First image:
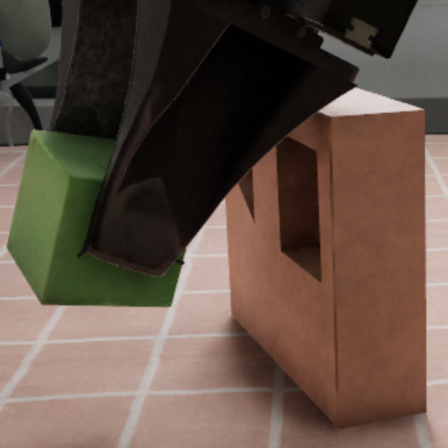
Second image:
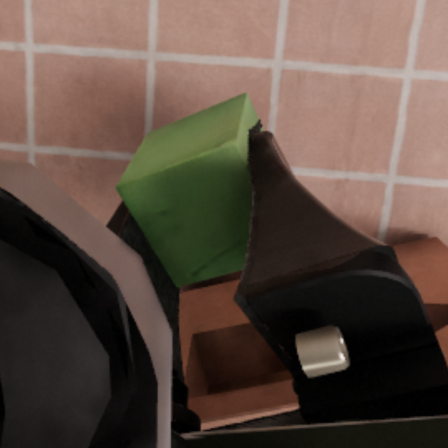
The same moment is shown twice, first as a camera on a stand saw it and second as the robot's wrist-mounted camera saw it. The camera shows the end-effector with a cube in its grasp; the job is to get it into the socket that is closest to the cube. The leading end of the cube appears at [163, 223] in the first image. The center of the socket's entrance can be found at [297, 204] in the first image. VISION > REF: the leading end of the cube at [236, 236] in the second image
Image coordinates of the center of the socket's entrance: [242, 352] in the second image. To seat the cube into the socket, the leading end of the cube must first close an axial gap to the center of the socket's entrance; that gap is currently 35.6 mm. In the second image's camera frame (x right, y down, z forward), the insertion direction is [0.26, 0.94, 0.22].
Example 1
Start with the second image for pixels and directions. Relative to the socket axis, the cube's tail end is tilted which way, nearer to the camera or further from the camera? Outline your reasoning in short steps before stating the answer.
If it were straight, the cube would be seen about 72° from end-on
It's seen about 60° from end-on
Its tail end leans 72 - 60 = 12° nearer to the camera, so its leading end points further from the camera
=> Nearer
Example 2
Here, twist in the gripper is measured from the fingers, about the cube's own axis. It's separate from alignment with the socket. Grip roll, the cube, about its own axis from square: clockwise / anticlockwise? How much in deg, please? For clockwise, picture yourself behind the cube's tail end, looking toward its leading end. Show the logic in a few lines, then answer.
Across its leading end, its midline runs from [186, 251] to [291, 220]
Square in the fingers, that would run from [185, 254] to [291, 217]
So it's rolled about 4° clockwise
=> 4° clockwise
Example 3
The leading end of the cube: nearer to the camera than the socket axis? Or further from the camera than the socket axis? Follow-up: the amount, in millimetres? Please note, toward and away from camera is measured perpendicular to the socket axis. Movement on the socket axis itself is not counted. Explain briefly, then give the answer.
The second image: leading end at [236, 236], socket at [242, 352]
The first image: leading end at [163, 223], socket at [297, 204]
Let g be the gap along the axis, d the offset away from the second image's camera, and s the offset to the right in the second image
s ≈ 7.8 mm
In the second image it looks 31.7 mm out along the axis: 0.86 g + 0.51 d - 0.01 s = 31.7
In the first image it looks 1.4 mm across the axis (down is positive): 0.99 d - 0.11 s = 1.4
Solving: g = 35.6 mm, d = 2.3 mm
=> 2.3 mm further
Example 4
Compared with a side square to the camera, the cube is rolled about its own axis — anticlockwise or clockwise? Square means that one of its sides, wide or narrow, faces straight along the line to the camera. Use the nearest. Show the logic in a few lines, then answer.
Across its leading end, its midline runs from [186, 251] to [291, 220]
Square to the camera, that would run from [185, 264] to [288, 208]
So it's rolled about 22° clockwise
=> Clockwise
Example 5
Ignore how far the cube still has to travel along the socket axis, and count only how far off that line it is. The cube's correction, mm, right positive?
-7.8 mm
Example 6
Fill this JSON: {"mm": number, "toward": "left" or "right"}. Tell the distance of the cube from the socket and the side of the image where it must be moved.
{"mm": 7.8, "toward": "left"}
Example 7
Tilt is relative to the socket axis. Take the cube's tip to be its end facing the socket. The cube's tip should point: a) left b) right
a
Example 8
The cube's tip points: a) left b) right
b
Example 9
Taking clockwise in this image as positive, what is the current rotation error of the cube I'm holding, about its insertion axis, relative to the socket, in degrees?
+11°
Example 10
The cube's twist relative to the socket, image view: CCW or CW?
CW
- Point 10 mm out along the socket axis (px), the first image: [262, 208]
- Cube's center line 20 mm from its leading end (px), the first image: [92, 216]
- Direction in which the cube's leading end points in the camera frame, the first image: [0.79, 0.08, 0.61]
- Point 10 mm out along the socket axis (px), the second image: [233, 323]
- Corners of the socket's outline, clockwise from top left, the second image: [192, 334], [294, 313], [306, 376], [178, 400]
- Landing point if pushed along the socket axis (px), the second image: [265, 342]
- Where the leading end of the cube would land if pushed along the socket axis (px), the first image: [289, 210]
